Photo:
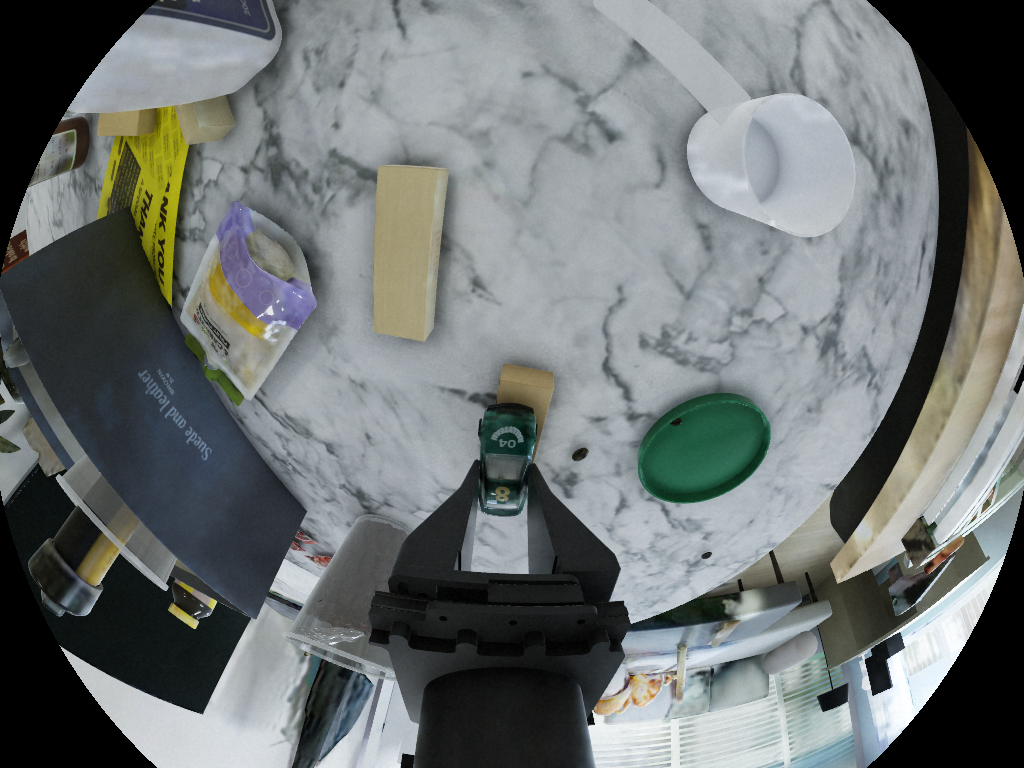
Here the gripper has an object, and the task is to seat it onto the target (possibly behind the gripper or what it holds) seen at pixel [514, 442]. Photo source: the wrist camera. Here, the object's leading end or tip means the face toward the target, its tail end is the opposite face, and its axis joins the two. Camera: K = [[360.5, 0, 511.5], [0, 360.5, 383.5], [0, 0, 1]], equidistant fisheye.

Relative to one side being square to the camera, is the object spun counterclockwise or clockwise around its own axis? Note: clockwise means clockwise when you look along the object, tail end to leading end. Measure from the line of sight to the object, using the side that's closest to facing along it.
clockwise
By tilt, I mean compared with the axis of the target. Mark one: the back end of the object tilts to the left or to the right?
right
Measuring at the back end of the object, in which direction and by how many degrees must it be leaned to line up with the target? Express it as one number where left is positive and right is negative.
+6°
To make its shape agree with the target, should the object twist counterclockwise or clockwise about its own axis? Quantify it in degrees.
clockwise, 4°
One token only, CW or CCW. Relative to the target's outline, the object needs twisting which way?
CW
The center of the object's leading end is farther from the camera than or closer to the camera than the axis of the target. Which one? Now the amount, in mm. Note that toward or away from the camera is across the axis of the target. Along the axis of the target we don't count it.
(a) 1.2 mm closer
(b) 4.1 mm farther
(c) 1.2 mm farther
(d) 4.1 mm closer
b
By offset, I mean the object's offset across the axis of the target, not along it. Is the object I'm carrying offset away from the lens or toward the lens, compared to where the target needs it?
It's offset away from the lens.
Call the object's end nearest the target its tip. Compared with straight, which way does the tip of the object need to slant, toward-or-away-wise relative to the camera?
Toward the camera
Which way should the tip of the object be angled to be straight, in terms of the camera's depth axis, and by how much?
Toward the camera, 3°
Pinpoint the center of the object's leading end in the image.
(505, 451)
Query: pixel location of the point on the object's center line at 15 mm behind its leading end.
(505, 472)
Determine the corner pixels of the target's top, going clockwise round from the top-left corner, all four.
(498, 378), (554, 388), (526, 490), (483, 482)
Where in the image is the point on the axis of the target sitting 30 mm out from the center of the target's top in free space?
(507, 487)
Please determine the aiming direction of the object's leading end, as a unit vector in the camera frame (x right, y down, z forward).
[-0.01, -0.54, 0.84]
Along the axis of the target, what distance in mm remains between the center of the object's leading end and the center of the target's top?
3.6 mm
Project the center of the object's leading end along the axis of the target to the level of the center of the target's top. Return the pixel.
(506, 446)
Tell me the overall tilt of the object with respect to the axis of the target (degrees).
7°
